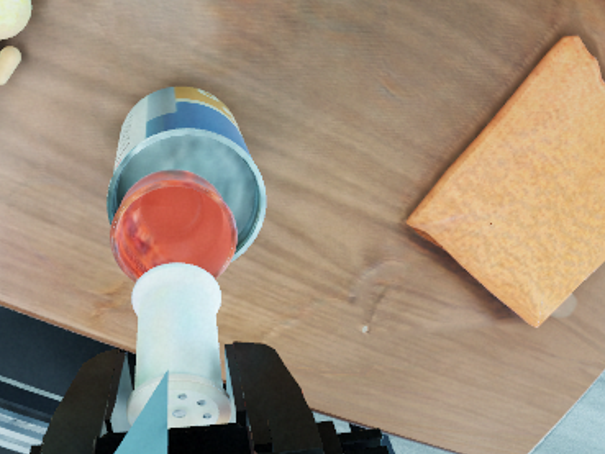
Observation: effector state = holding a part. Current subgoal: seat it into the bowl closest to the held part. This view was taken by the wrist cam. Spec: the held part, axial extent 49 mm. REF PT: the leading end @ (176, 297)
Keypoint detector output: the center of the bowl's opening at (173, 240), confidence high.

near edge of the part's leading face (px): (174, 262)
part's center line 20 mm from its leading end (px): (177, 340)
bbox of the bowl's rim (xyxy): [116, 187, 231, 289]
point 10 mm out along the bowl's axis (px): (174, 253)
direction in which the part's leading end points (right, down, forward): [-0.02, -0.63, 0.78]
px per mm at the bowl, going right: 2.7
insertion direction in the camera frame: [-0.04, -0.51, 0.86]
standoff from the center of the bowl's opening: 29.7 mm
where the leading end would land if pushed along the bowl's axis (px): (173, 254)
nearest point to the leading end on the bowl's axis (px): (176, 282)
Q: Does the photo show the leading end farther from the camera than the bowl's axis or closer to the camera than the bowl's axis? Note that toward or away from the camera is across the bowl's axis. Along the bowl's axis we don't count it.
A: farther
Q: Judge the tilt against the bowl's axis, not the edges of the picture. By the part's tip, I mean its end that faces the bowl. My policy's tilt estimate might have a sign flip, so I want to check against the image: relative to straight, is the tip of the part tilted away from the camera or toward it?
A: The tip is tilted toward the camera.
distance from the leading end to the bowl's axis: 5.7 mm
